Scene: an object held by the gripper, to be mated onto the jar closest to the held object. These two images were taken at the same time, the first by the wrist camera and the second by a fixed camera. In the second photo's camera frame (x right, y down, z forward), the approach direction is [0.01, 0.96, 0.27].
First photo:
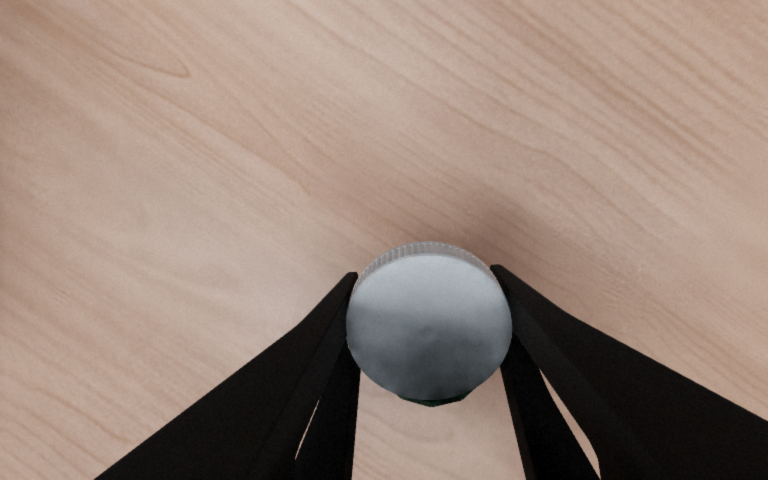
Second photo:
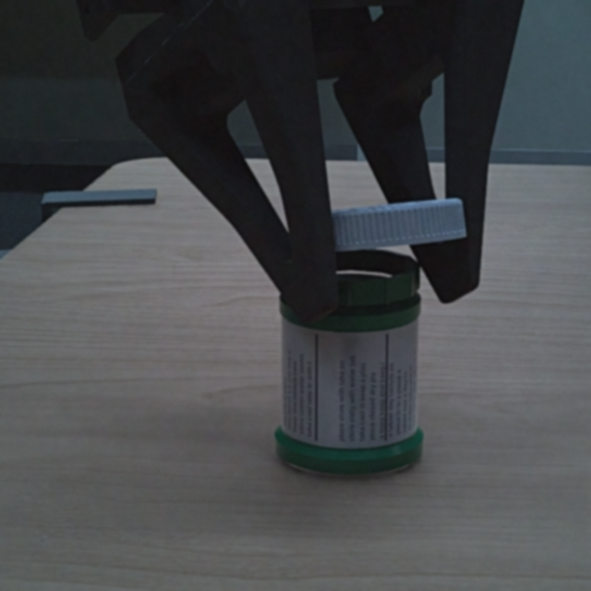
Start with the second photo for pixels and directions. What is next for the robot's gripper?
Swing the object's tail end 6° right and 12° closer to the camera, pivoting on its leading end. Move the object 8.2 mm left and 9.8 mm farther from the camera. Then push it straight on.

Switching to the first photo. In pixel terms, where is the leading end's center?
(425, 314)

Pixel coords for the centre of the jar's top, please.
(431, 349)

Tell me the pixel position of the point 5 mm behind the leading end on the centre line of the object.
(426, 324)

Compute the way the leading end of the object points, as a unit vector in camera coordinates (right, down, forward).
[0.06, -0.31, 0.95]

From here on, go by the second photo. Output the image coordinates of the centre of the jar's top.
(350, 263)

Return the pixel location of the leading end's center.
(383, 244)

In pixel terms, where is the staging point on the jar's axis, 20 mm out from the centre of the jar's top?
(350, 186)

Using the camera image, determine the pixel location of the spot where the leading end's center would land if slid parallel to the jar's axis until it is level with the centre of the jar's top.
(383, 273)

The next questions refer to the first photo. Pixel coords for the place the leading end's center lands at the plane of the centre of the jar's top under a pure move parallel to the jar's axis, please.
(424, 306)
